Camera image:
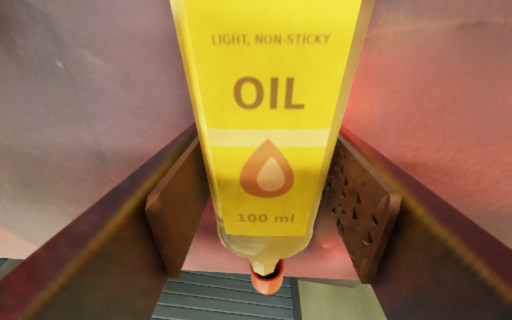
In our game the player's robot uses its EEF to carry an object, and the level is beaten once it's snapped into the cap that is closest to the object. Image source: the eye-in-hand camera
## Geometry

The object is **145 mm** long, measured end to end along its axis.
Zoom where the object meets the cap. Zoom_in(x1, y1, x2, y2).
zoom_in(210, 190, 310, 290)
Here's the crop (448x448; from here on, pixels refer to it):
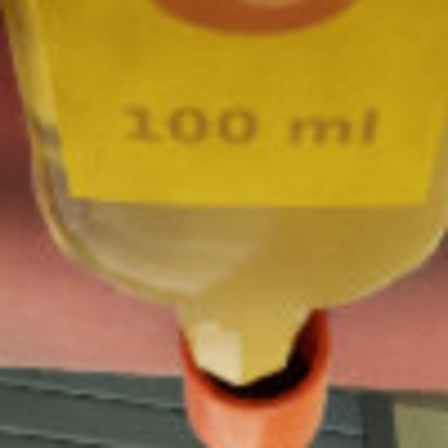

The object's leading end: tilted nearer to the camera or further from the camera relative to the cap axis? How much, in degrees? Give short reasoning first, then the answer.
Leading end at x=240, y=322
50 mm back along its center line: x=245, y=86
If it were straight, that would be at x=238, y=83
The difference has a component of 3.1 px nearer to the camera
At about 8.04 px/mm, that's 3.1 / 8.04 = 0.4 mm
Its rear end leans asin(0.4 / 50) = 0° that way
=> 0°

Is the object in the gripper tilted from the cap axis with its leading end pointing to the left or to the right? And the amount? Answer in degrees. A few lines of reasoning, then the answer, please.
Leading end at x=240, y=322
50 mm back along its center line: x=245, y=86
If it were straight, that would be at x=238, y=83
The difference has a component of 7.5 px to the right
At about 9.98 px/mm, that's 7.5 / 9.98 = 0.8 mm
Its rear end leans asin(0.8 / 50) = 1° that way, so its leading end points to the left
=> 1° left
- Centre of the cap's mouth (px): x=255, y=333
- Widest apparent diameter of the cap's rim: 131 px
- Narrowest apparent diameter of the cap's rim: 126 px
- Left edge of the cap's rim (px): x=190, y=331
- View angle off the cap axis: 25°
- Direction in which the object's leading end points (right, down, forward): [0.01, 0.77, 0.63]
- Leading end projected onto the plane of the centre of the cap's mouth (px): x=240, y=332
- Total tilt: 1°
